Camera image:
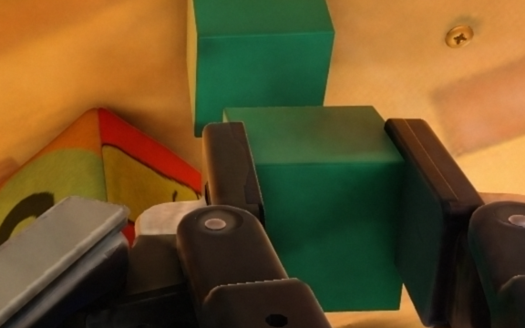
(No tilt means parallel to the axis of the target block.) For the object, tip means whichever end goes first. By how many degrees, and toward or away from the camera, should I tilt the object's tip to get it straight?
21.3 degrees, toward the camera.
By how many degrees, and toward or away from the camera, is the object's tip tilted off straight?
21.3 degrees, away from the camera.
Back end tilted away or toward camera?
toward
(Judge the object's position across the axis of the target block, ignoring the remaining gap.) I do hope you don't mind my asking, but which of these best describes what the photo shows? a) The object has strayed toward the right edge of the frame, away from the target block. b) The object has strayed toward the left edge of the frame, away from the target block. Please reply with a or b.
a
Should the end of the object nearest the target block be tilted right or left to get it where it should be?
right
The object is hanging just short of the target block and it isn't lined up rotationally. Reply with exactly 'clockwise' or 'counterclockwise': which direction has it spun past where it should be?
clockwise
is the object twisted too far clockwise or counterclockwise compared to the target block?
clockwise
